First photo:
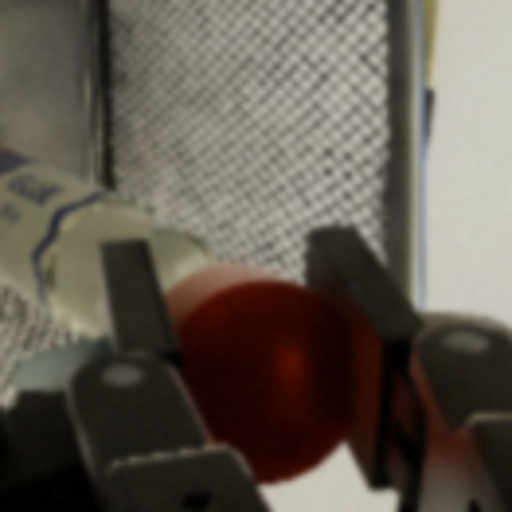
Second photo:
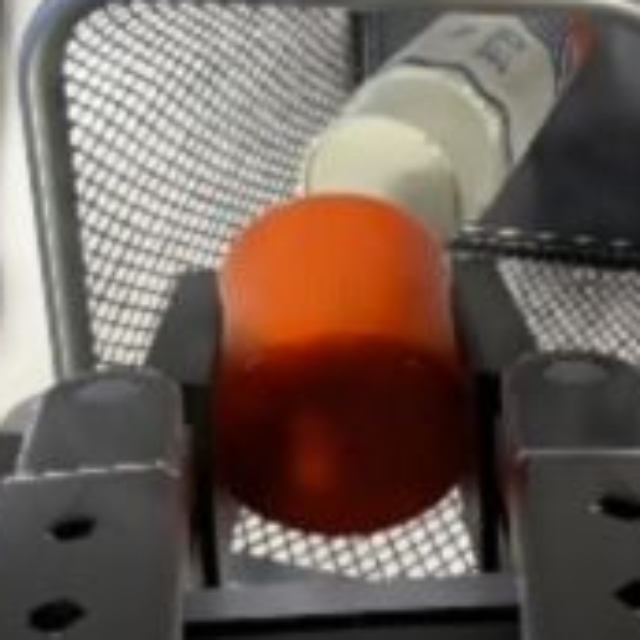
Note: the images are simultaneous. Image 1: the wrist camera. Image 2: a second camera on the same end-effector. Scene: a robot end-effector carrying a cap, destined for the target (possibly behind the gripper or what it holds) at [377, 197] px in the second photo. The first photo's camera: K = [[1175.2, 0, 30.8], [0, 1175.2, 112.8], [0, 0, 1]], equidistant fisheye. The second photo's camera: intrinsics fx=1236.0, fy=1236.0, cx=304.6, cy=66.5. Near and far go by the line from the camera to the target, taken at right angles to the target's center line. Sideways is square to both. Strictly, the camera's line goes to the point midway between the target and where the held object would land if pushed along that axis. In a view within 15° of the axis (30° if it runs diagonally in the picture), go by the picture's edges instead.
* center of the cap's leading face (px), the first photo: (232, 355)
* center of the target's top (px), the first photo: (163, 297)
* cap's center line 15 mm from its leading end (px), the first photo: (251, 373)
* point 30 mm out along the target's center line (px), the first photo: (259, 347)
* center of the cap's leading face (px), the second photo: (335, 291)
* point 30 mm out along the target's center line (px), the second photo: (297, 291)
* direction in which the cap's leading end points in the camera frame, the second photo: [0.00, -0.44, 0.90]
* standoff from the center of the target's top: 30 mm
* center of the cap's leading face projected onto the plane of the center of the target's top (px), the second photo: (409, 197)
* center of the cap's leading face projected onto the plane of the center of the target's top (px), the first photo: (139, 304)

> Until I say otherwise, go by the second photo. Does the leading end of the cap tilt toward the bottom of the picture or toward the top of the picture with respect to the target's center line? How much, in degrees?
10 deg up

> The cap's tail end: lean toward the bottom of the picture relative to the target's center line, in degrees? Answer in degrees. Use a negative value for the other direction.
10

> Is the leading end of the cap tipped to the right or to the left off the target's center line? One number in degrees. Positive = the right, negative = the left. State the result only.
-21

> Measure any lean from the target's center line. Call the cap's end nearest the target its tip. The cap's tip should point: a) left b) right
b

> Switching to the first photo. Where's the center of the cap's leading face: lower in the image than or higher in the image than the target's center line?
lower
